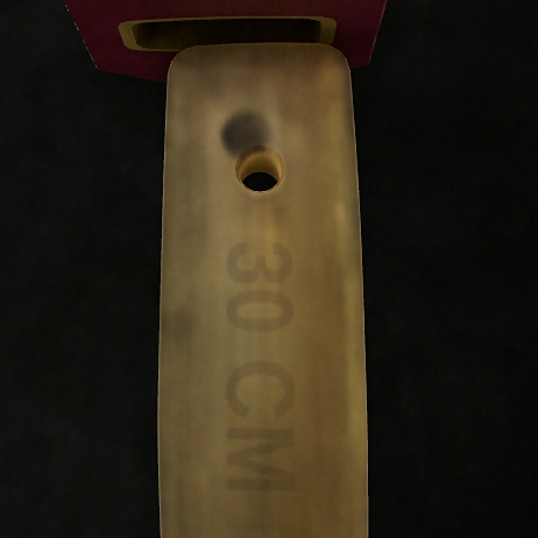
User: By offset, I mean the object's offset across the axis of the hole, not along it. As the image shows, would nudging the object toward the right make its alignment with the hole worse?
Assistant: Yes

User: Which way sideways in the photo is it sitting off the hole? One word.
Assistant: right

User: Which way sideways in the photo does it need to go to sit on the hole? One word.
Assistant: left

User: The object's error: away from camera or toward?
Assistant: Away from the camera.

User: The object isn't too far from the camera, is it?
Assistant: Yes, it is.

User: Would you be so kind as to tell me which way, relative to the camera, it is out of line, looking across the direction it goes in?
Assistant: Away from the camera

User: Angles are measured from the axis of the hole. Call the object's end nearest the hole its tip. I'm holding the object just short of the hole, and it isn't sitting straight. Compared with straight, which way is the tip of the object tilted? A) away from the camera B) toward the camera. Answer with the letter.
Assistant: A

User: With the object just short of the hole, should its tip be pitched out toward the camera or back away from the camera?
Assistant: Out toward the camera

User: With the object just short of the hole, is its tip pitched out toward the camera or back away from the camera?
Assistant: Back away from the camera
